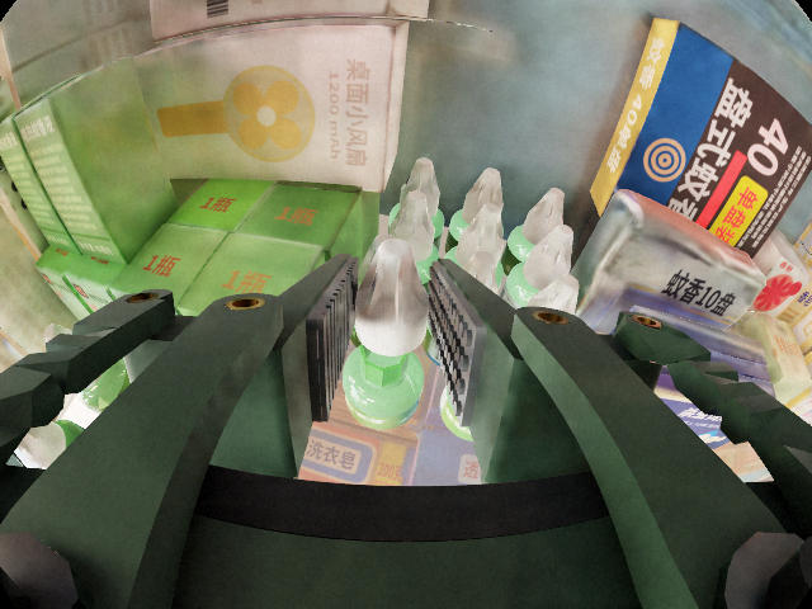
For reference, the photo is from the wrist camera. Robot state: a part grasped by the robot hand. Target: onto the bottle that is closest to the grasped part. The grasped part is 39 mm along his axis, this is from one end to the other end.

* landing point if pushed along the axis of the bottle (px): [389, 348]
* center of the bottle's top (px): [384, 348]
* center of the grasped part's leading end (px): [390, 326]
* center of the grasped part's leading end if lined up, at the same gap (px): [385, 326]

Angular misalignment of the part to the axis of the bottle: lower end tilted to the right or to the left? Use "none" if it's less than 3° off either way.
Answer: none

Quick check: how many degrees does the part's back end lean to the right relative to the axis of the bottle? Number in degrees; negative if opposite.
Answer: -1

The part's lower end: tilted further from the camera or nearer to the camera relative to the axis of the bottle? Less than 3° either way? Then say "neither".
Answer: nearer

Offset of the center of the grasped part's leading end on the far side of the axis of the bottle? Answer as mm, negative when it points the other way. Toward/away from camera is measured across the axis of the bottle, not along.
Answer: 0
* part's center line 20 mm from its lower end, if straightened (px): [393, 293]

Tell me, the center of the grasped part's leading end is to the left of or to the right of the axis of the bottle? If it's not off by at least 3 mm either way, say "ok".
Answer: ok
